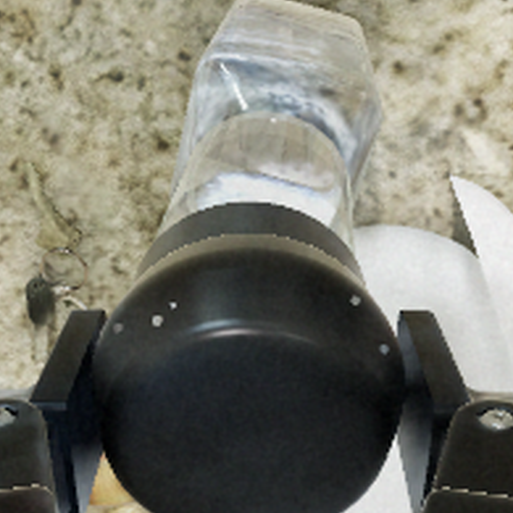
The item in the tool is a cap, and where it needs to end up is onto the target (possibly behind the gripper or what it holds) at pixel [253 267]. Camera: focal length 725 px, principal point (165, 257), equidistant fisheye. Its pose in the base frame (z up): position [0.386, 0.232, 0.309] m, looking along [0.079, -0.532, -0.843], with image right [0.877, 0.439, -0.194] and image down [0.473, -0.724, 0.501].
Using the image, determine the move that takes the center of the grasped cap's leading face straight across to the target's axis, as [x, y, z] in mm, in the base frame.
[-0.9, 0.0, 0.0]
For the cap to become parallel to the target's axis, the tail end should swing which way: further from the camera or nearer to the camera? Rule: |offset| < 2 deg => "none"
further
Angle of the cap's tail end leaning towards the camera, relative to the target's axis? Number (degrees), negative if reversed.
5
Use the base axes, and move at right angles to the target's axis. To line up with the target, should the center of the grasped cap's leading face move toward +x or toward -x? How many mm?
-x, 0.9 mm
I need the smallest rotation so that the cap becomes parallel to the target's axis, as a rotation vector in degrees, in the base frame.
[6, -3, 0]
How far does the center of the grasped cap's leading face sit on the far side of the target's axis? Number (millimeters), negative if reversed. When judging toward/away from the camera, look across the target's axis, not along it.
0.3
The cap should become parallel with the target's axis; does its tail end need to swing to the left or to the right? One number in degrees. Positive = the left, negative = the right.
5
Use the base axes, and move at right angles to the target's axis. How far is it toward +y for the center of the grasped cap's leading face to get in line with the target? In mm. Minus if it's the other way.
0.0
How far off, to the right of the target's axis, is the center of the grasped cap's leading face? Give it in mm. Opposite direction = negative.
0.8
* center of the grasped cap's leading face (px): (249, 311)
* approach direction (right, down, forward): [0.19, -0.50, 0.84]
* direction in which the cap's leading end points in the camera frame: [0.11, -0.44, 0.89]
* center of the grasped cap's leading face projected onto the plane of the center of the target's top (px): (256, 269)
